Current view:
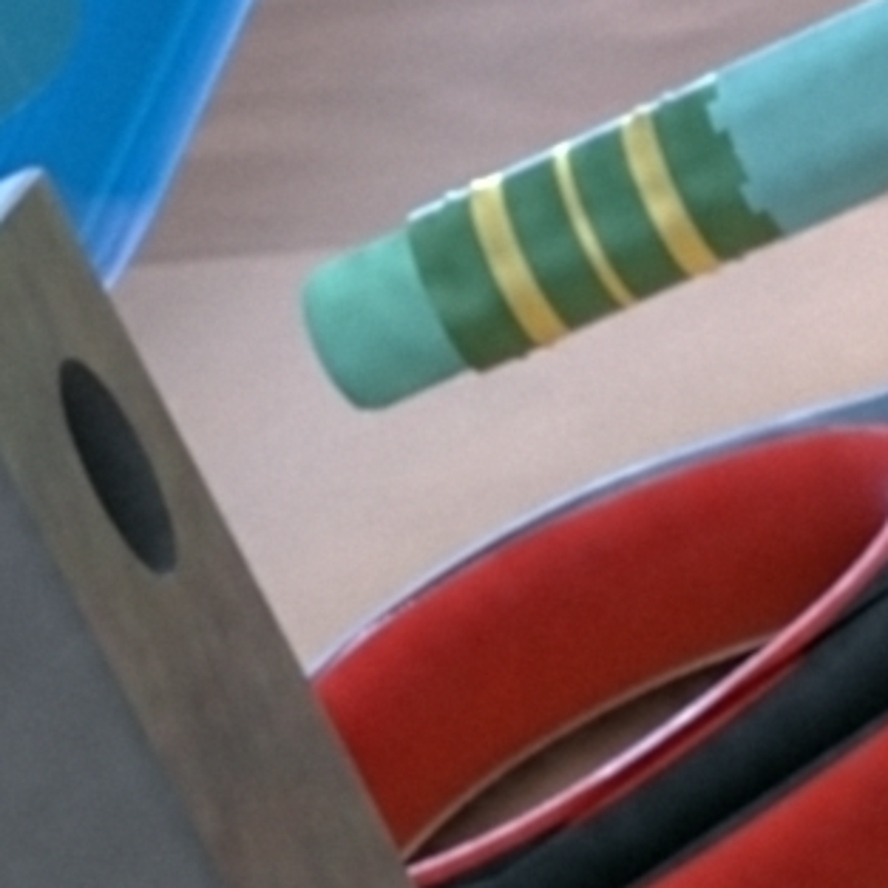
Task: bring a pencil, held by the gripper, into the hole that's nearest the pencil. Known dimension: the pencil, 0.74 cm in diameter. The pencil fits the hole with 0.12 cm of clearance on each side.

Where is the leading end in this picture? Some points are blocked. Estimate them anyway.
(327, 349)
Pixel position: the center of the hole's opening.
(118, 467)
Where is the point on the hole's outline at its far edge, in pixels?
(147, 453)
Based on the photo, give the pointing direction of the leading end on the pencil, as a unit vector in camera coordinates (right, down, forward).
[-0.89, 0.40, 0.23]
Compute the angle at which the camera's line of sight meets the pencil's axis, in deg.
76.8
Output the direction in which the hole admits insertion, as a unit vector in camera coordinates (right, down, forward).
[-0.88, 0.41, 0.25]
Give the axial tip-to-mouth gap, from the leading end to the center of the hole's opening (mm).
9.5
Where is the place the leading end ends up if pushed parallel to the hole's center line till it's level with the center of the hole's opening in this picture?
(125, 445)
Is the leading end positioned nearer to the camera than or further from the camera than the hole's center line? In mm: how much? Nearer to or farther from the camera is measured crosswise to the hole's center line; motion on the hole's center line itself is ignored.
2.4 mm further
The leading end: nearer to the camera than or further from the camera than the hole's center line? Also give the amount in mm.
2.4 mm further
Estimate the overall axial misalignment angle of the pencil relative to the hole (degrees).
1.1
